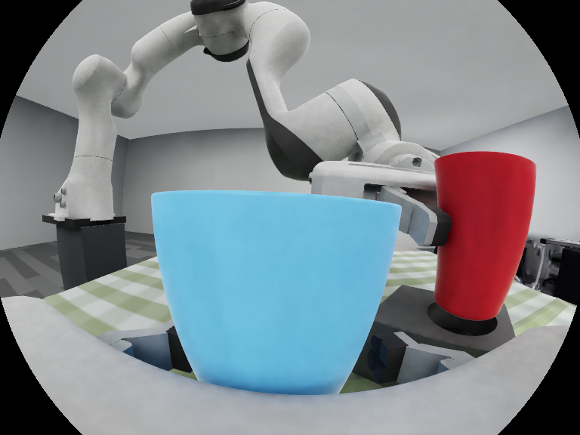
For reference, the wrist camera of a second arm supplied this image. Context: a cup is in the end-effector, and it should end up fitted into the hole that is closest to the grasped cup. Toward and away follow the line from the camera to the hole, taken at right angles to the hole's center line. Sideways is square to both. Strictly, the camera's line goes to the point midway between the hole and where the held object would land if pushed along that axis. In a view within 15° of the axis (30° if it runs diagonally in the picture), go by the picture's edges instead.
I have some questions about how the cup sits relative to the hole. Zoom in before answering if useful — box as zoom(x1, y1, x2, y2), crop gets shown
zoom(290, 120, 580, 410)
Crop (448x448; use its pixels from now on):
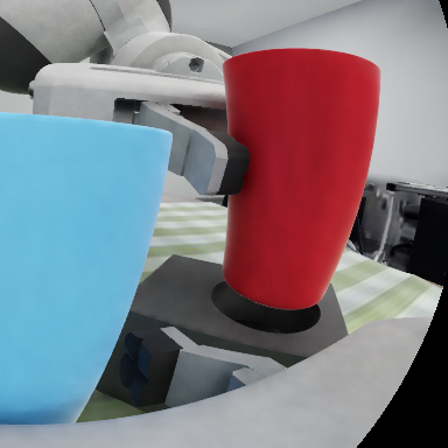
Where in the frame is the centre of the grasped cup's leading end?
(272, 282)
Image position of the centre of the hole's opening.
(266, 301)
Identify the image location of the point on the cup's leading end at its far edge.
(277, 263)
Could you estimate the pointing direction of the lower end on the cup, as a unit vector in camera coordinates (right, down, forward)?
[-0.04, 0.99, 0.10]
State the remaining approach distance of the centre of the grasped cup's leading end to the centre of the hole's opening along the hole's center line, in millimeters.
11.8 mm
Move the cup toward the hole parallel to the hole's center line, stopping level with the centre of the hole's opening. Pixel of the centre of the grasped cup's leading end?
(264, 309)
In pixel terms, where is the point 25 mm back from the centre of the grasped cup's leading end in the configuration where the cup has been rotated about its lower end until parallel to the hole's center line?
(286, 221)
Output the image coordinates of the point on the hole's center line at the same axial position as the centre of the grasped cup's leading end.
(274, 276)
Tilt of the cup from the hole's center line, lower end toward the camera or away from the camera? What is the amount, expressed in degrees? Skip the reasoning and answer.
Away, 2°
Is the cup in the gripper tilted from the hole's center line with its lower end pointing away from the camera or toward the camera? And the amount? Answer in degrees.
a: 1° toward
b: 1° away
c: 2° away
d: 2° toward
c
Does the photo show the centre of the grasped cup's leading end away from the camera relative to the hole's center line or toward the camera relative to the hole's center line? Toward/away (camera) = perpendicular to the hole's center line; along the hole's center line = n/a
Toward
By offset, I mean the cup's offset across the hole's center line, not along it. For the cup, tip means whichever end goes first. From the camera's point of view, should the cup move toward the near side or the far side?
Toward the far side.
